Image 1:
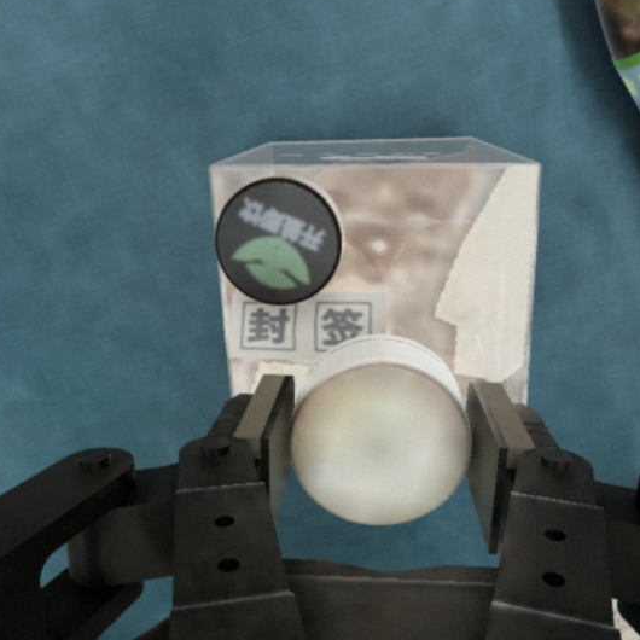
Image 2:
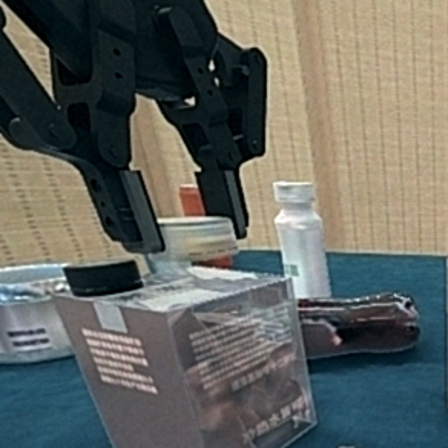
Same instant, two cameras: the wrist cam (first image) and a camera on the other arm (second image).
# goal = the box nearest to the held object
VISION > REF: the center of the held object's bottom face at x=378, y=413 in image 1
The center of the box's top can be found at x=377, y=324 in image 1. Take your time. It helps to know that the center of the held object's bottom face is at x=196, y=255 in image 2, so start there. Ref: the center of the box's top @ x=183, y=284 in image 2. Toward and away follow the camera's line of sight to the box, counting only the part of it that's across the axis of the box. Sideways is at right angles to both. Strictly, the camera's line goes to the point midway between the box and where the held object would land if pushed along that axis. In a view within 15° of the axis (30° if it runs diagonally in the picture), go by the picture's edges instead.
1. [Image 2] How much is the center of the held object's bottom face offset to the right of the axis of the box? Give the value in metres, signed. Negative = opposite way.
+0.0096
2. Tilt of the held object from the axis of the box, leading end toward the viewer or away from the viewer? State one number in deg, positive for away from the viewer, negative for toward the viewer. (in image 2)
-1
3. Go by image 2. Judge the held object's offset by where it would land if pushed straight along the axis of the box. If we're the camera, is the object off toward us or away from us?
toward us
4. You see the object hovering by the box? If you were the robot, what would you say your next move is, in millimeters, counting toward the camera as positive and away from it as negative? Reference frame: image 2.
-13.7 mm
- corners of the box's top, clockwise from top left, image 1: x=206, y=165, x=544, y=155, x=524, y=460, x=237, y=466
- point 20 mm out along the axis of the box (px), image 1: x=379, y=351
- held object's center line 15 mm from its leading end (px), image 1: x=379, y=441
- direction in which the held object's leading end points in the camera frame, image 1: [0.02, -0.33, 0.94]
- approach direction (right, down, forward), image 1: [0.01, -0.35, 0.94]
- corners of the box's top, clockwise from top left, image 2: x=47, y=293, x=194, y=264, x=292, y=276, x=166, y=312
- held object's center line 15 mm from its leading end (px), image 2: x=189, y=227
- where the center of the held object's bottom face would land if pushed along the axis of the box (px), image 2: x=205, y=287
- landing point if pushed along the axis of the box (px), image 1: x=377, y=383
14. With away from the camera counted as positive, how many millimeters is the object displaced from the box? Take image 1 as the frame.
16.7 mm
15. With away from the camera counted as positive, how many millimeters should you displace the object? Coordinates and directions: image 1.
-16.7 mm
